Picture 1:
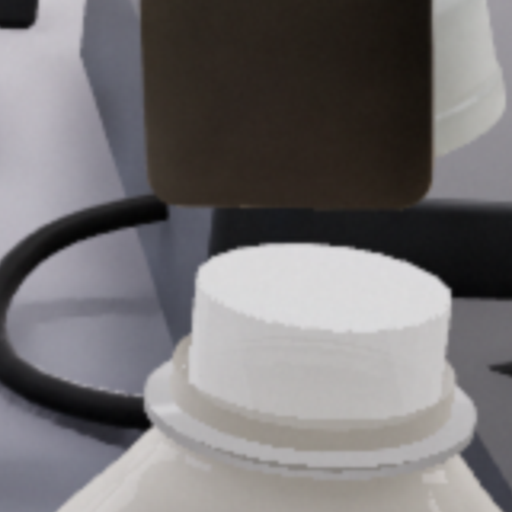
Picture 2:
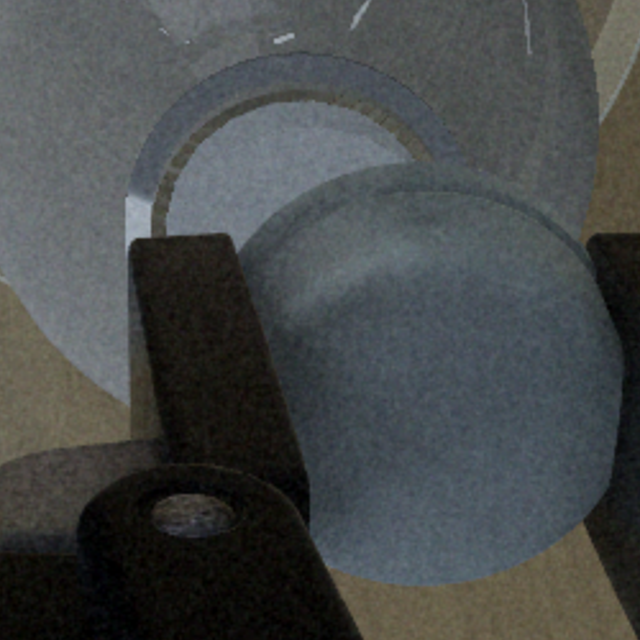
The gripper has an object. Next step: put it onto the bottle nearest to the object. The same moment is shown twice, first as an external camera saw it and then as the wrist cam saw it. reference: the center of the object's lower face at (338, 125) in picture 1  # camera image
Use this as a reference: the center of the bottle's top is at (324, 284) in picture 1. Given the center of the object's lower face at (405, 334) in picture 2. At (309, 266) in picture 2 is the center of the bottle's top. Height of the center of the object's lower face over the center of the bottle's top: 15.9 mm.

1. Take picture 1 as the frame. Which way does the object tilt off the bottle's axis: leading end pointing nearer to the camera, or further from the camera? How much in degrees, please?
further, 4°
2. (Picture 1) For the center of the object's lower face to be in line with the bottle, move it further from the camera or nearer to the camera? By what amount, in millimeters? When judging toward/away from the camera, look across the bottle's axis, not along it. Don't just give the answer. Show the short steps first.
Picture 1: leading end at (338, 125), bottle at (324, 284)
Picture 2: leading end at (405, 334), bottle at (309, 266)
Let g be the gap along the axis, d the offset away from picture 1's camera, and s the offset to the right in picture 1
s ≈ -0.3 mm
In picture 1 it looks 13.2 mm out along the axis: 0.95 g + 0.33 d = 13.2
In picture 2 it looks 5.5 mm across the axis (right is positive): -0.98 d + 0.2 s = 5.5
Solving: g = 15.9 mm, d = -5.7 mm
=> further, 5.7 mm
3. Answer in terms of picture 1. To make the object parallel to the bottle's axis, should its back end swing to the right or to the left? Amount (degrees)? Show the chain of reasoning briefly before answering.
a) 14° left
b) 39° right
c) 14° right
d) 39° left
Leading end at (338, 125)
10 mm back along its center line: (321, 11)
If it were straight, that would be at (351, 9)
The difference has a component of 30.2 px to the left
At about 12.25 px/mm, that's 30.2 / 12.25 = 2.5 mm
Its back end leans asin(2.5 / 10) = 14° that way, so its leading end points to the right
=> c
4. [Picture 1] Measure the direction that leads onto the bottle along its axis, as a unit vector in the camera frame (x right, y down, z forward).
[-0.14, 0.96, 0.23]
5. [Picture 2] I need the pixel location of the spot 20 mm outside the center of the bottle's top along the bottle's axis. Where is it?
(329, 351)
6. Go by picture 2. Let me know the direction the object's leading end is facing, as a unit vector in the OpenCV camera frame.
[0.00, -0.36, 0.93]
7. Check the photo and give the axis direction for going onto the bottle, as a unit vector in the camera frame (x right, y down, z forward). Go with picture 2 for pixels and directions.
[0.08, -0.12, 0.99]
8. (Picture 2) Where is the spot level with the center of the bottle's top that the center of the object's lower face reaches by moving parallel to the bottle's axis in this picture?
(383, 268)
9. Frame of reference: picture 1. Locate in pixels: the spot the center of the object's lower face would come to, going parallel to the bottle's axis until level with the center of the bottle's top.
(319, 305)
